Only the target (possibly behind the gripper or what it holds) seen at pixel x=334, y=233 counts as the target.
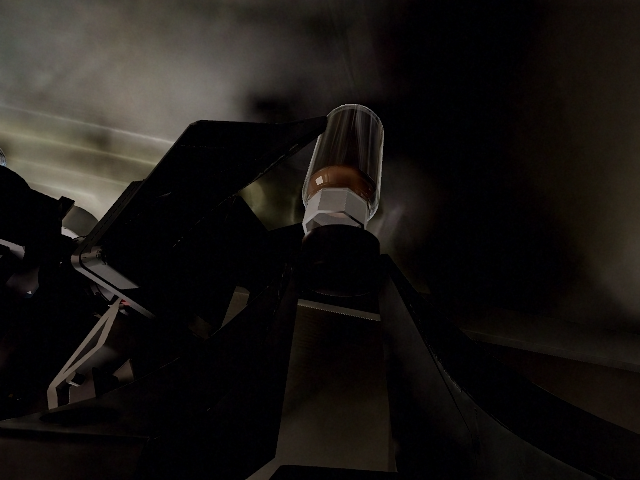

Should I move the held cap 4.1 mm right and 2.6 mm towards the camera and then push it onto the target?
Not yet. That move goes the wrong way. Swing the held cap's back end 4° left and 9° towards the camera, pivoting on its leading end. Move the held cap 4.1 mm left and 2.6 mm towards the camera. Then push it straight on.
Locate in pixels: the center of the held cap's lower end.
[340, 245]
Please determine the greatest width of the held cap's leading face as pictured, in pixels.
78
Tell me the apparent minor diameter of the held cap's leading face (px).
39
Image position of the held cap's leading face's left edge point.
[302, 241]
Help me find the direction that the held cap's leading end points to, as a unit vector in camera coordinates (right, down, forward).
[0.10, -0.86, 0.51]
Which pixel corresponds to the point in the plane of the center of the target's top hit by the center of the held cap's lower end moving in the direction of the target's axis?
[342, 238]
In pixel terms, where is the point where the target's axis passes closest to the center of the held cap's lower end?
[332, 240]
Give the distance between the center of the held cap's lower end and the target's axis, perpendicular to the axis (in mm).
4.9
